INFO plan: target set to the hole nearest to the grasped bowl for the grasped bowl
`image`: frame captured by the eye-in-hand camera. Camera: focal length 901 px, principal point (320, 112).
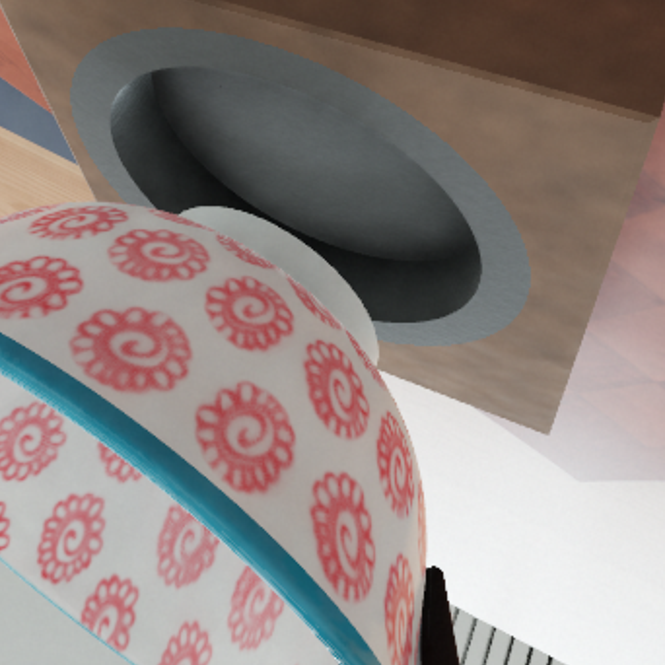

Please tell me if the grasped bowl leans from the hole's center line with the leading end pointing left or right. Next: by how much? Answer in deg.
Right, 9 degrees
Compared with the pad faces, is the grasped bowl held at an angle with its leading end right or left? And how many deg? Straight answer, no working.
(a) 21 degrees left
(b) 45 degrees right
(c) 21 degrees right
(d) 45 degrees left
c
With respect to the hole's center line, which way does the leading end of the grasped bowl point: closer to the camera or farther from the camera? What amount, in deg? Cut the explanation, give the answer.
Farther, 6 degrees
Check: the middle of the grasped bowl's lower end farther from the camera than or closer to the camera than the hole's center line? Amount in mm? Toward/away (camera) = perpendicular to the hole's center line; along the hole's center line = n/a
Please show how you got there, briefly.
Leading end at (271, 296), hole at (286, 209)
Gap along the axis ≈ 16.4 mm
Pushed straight in, it lands at (304, 231)
Its miss has a component of 10.7 px farther from the camera
Scale that way ≈ 2.13 px/mm
Offset = 10.7 / 2.13 = 5.0 mm
Answer: Farther, 5.0 mm
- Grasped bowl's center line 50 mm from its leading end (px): (112, 509)
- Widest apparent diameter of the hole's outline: 409 px
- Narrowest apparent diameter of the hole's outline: 189 px
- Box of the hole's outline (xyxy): [110, 67, 481, 322]
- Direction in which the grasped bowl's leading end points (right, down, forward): [0.50, -0.59, 0.63]
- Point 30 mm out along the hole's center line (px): (220, 334)
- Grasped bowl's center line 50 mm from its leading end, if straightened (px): (146, 539)
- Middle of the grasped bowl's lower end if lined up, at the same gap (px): (251, 275)
